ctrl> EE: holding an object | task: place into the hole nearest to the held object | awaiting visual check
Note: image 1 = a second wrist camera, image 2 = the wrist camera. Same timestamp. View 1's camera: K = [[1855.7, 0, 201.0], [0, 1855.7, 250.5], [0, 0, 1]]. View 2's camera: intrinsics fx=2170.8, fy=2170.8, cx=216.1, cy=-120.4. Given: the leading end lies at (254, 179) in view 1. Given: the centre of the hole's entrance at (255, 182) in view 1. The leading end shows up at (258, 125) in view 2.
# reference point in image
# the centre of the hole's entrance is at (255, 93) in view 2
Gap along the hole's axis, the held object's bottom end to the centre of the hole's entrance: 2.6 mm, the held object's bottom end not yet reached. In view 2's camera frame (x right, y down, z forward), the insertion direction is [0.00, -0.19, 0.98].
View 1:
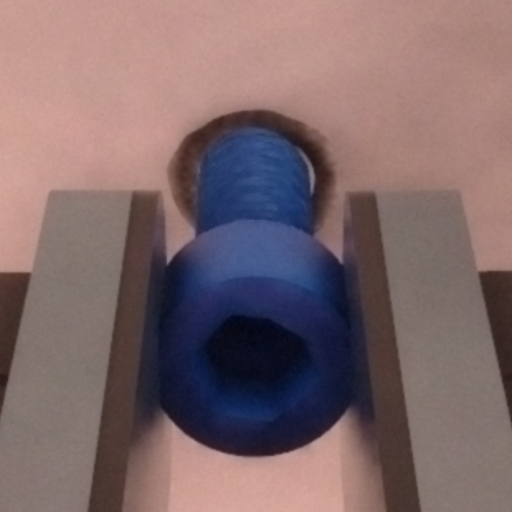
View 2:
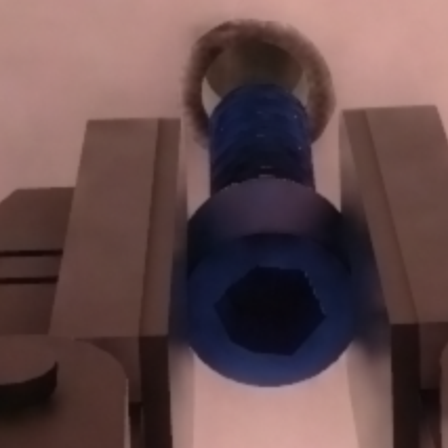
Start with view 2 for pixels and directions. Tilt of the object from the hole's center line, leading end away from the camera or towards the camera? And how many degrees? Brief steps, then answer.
Leading end at (258, 125)
20 mm back along its center line: (266, 252)
If it were straight, that would be at (263, 209)
The difference has a component of 44.2 px away from the camera
At about 13.12 px/mm, that's 44.2 / 13.12 = 3.4 mm
Its back end leans asin(3.4 / 20) = 10° that way, so its leading end points towards the camera
Final answer: 10 deg towards
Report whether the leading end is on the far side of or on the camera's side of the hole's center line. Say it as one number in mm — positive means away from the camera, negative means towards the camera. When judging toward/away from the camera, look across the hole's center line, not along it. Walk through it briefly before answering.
View 2: leading end at (258, 125), hole at (255, 93)
View 1: leading end at (254, 179), hole at (255, 182)
Let g be the gap along the axis, d the offset away from view 2's camera, and s the offset to the right in view 2
s ≈ 0.1 mm
In view 2 it looks 2.6 mm out along the axis: 0.29 g + 0.96 d = 2.6
In view 1 it looks -0.2 mm out along the axis: 0.56 g - 0.83 d + 0.02 s = -0.2
Solving: g = 2.5 mm, d = 1.9 mm
Final answer: 1.9
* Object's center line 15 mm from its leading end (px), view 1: (254, 271)
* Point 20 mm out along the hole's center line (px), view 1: (257, 350)
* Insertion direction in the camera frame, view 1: [0.02, -0.59, 0.81]
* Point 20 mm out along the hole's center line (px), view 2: (260, 172)
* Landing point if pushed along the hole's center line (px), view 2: (257, 116)
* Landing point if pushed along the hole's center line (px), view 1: (253, 160)
